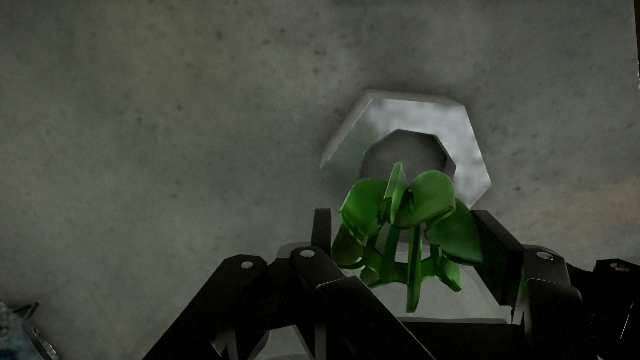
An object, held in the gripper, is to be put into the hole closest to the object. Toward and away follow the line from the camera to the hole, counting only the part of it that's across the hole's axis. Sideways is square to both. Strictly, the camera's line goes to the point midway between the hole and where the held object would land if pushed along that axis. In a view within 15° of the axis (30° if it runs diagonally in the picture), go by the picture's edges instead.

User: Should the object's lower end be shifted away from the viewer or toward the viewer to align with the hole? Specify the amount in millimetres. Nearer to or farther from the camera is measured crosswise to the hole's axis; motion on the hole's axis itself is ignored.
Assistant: Toward, 2.2 mm
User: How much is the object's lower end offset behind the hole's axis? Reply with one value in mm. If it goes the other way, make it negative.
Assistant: 2.2
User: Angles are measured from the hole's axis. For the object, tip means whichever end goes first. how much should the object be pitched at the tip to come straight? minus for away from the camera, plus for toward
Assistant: -5°
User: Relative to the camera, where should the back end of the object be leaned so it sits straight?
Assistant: Toward the camera
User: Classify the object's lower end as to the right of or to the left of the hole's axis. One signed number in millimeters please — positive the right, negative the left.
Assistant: -1.1
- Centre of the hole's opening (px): (405, 177)
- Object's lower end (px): (409, 190)
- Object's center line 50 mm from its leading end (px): (399, 261)
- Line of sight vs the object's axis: 34°
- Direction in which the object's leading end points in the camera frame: [0.27, -0.53, 0.80]
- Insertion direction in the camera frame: [0.04, -0.34, 0.94]
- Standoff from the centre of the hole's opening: 12.9 mm
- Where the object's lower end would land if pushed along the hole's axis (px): (405, 181)
